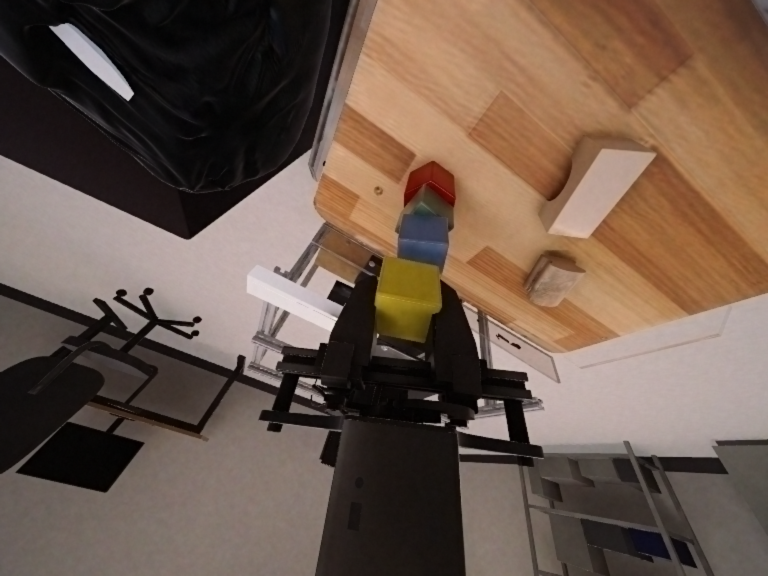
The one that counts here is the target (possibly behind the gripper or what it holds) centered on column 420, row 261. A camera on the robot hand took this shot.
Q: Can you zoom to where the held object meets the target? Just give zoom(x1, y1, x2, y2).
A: zoom(350, 200, 500, 350)
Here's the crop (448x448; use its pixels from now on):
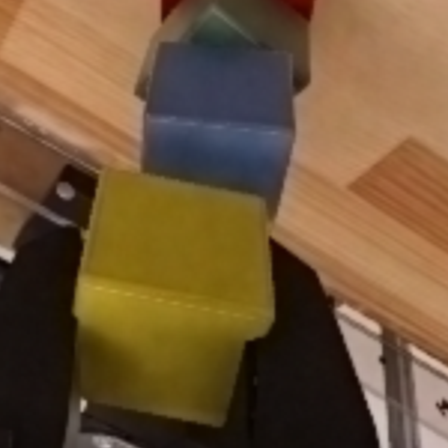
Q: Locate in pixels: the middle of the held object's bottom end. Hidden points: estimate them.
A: [168, 240]
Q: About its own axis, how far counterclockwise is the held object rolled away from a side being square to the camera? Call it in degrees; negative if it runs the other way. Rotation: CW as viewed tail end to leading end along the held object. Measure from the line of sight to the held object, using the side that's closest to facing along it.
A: -6.7
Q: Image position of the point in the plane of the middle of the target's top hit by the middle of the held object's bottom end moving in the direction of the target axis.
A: [181, 179]
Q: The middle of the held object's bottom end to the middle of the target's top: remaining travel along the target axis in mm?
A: 18.0 mm
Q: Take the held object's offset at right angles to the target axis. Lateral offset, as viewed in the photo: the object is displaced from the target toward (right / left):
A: Left
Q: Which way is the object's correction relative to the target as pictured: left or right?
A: Right
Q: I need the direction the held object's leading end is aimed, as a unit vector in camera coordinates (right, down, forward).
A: [0.14, -0.67, 0.73]
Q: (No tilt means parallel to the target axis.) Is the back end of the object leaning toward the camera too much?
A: Yes
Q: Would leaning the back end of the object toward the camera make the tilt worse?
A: Yes
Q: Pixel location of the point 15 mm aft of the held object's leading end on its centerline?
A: [161, 297]
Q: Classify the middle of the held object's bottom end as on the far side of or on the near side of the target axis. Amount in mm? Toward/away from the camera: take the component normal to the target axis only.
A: 0.5 mm to the far side
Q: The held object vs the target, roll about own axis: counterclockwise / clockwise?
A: clockwise
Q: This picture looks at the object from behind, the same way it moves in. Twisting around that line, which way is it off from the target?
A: Clockwise.
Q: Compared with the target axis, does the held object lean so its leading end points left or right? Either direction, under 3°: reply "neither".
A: left
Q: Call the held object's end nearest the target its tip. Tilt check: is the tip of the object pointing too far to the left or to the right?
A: left
